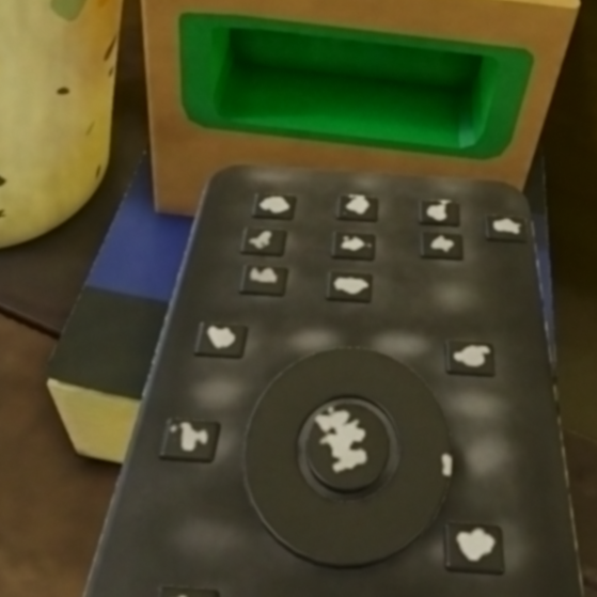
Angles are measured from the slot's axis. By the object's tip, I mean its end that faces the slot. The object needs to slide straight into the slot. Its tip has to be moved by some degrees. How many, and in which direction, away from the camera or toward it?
4 degrees, toward the camera.
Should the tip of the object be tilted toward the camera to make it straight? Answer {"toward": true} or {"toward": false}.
{"toward": true}
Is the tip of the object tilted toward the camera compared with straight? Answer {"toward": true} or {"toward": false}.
{"toward": false}
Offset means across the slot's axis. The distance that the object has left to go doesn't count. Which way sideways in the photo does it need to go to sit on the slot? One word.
left
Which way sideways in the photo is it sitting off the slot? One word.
right
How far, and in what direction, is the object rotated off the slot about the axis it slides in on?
4 degrees counterclockwise
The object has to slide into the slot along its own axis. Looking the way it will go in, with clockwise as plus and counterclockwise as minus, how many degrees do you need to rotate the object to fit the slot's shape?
+4°
